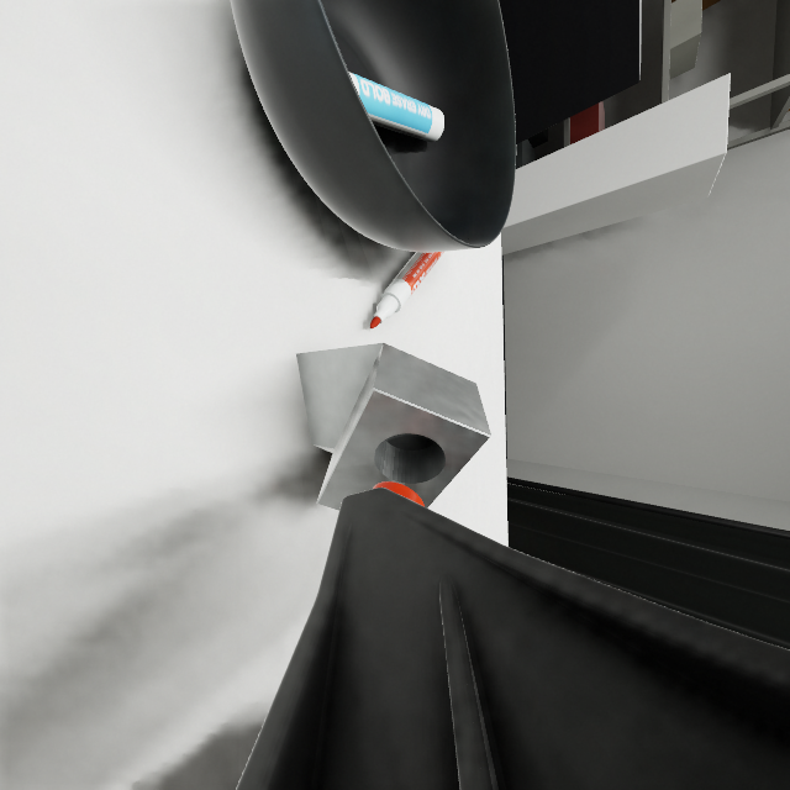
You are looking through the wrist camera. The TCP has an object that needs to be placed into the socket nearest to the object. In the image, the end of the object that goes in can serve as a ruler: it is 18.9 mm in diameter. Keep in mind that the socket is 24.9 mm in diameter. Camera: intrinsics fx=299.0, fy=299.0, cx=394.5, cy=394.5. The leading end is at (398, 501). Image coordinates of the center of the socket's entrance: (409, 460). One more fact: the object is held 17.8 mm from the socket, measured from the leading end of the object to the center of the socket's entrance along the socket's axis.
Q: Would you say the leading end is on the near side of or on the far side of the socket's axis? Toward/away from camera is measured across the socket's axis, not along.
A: near side
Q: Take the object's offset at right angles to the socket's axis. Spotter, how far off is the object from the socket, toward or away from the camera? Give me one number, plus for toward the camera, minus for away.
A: +1.3 mm
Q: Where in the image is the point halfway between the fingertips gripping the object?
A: (376, 516)
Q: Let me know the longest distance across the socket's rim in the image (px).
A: 72 px
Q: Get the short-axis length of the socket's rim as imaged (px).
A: 50 px
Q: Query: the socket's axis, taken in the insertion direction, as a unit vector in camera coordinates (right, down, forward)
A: [0.07, -0.57, 0.82]
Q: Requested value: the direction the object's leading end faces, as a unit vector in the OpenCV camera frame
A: [0.36, -0.53, 0.77]
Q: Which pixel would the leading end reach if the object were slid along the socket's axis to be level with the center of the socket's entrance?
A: (401, 457)
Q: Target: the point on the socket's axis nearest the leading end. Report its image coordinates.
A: (407, 504)
